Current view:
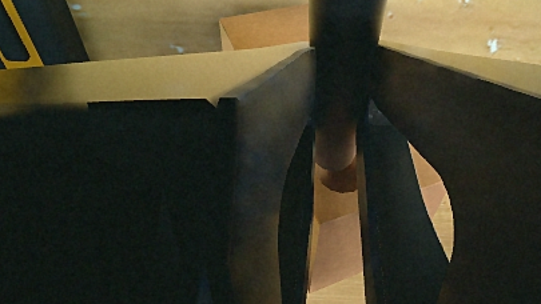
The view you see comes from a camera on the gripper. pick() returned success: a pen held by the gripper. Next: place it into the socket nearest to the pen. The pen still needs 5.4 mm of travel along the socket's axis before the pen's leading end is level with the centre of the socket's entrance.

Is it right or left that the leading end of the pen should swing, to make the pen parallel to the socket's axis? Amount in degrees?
left, 1.2 degrees
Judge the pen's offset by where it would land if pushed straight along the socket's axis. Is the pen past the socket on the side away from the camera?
Yes
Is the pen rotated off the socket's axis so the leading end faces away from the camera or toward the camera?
away
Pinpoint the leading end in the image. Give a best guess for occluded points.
[333, 152]
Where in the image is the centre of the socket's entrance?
[342, 172]
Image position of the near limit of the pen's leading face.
[329, 172]
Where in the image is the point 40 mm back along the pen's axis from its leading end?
[341, 57]
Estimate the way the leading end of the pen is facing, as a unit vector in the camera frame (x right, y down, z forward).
[-0.02, 0.43, 0.90]
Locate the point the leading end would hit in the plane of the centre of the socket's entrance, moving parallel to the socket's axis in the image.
[331, 165]
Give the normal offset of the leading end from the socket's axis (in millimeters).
3.4 mm
